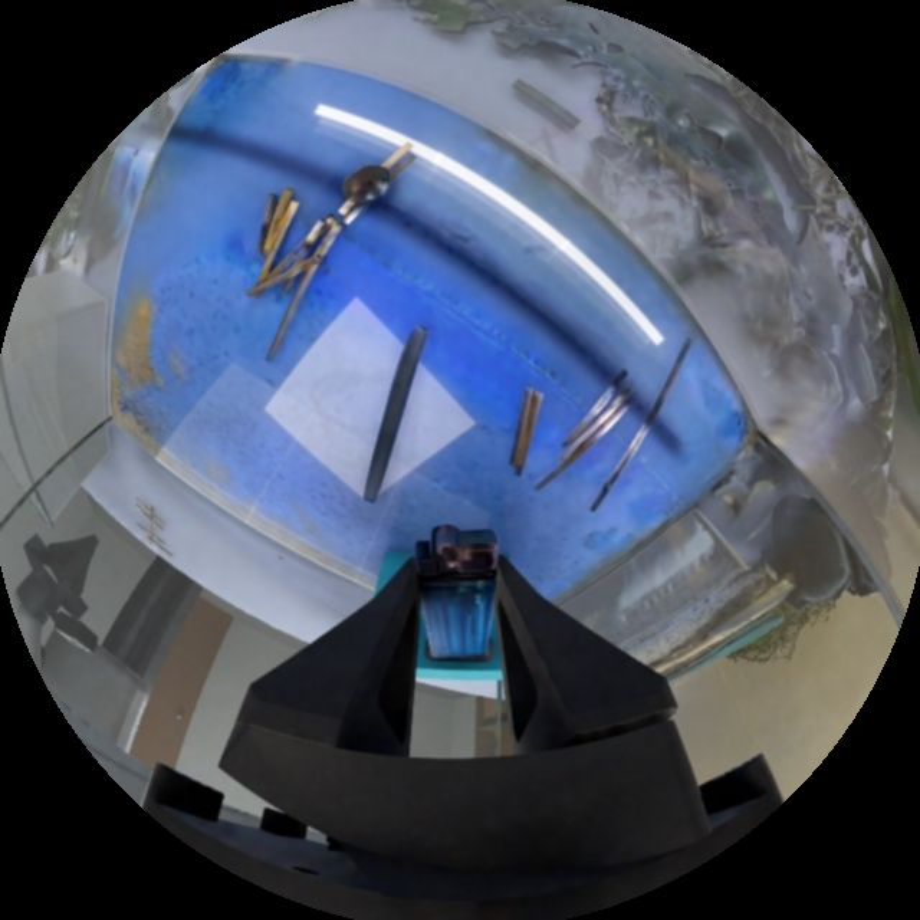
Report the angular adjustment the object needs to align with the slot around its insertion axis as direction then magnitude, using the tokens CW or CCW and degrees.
CW 5
